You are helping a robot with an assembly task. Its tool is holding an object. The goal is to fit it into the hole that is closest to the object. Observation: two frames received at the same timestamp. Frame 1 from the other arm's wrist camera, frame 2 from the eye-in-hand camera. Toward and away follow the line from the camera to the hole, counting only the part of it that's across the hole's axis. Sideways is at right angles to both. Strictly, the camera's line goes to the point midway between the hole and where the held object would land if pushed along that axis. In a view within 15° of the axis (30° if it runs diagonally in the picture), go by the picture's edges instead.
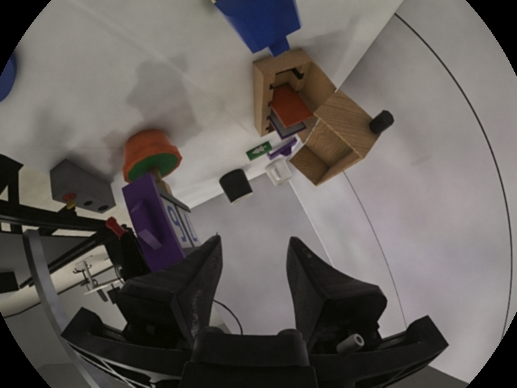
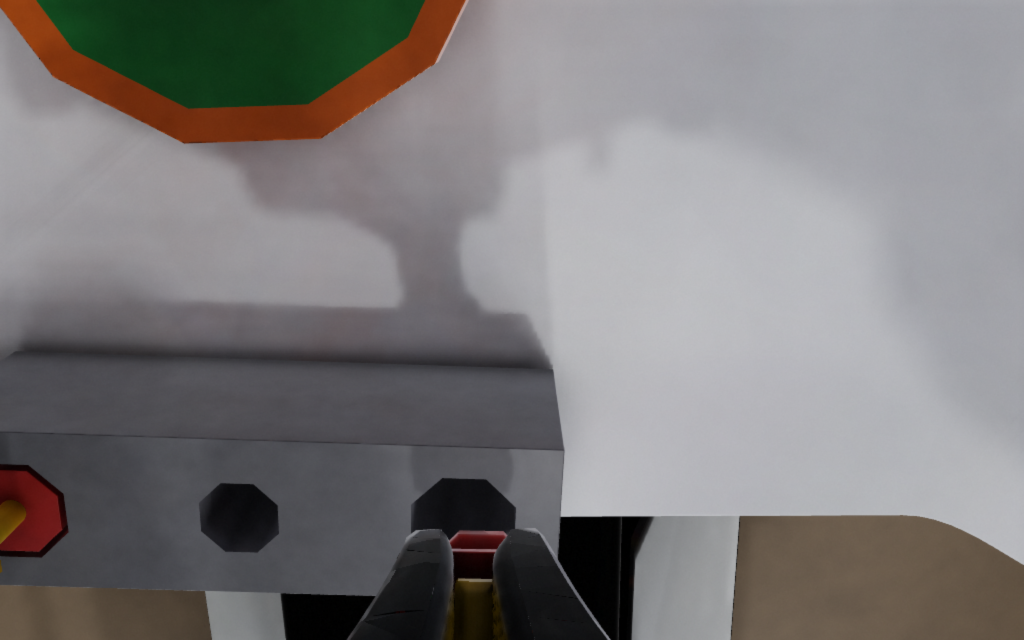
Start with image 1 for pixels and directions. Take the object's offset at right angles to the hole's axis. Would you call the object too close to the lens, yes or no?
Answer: No
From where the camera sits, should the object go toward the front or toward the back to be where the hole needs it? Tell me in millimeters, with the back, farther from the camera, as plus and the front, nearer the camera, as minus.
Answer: -2.3 mm
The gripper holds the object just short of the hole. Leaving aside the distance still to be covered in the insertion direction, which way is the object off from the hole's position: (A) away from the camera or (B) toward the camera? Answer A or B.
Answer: A
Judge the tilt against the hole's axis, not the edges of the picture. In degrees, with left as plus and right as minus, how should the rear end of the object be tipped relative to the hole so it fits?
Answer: +24°
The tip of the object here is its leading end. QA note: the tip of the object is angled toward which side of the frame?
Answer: Left
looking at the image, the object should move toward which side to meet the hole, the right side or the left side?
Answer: the left side
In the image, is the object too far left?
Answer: No
